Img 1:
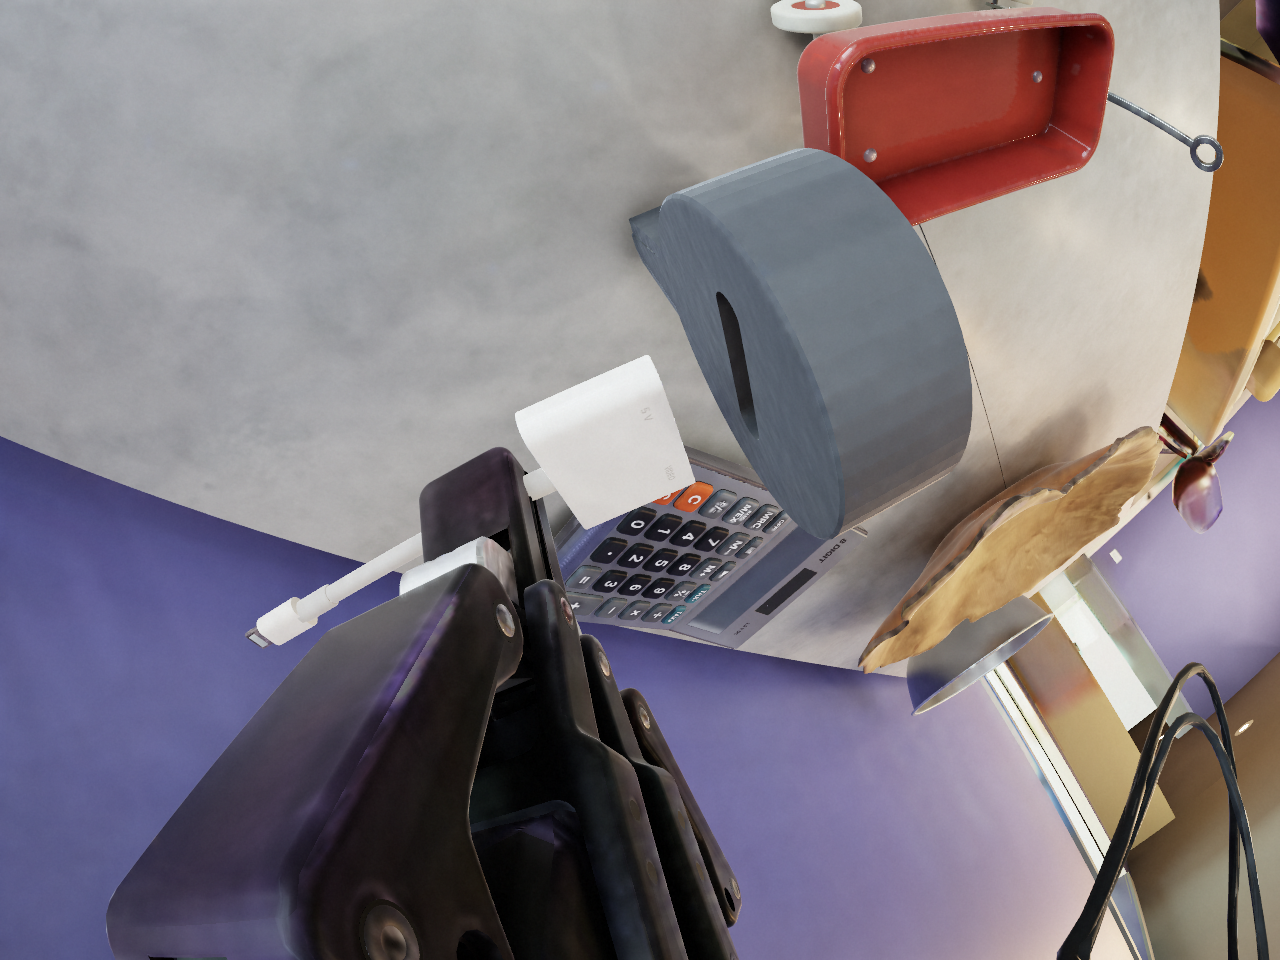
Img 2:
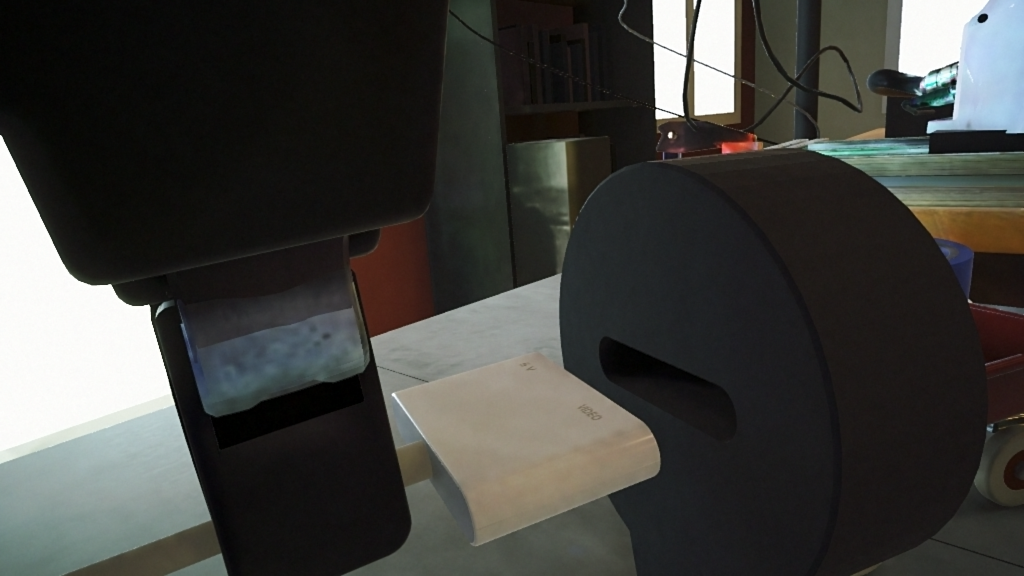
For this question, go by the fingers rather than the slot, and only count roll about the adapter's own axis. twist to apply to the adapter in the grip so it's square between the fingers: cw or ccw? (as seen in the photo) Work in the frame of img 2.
ccw

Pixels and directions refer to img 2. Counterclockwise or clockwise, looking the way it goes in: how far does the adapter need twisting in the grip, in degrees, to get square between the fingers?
counterclockwise, 4 degrees

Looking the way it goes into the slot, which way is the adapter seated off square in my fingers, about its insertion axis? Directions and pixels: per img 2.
Clockwise

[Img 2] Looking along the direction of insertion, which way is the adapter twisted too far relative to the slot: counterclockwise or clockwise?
clockwise

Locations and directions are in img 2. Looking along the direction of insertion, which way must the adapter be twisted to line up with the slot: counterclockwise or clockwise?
counterclockwise

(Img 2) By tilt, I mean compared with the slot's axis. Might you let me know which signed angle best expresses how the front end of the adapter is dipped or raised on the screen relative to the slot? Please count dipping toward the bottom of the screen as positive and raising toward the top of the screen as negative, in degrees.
-4°

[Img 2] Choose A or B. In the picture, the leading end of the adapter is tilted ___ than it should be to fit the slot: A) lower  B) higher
B

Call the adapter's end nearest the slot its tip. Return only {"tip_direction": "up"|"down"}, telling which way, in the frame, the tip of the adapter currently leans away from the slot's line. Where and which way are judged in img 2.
{"tip_direction": "up"}

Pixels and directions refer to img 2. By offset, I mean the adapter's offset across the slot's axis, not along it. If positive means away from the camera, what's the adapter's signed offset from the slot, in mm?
-4 mm

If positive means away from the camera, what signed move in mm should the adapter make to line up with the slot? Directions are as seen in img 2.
+4 mm

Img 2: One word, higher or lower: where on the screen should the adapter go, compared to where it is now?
higher
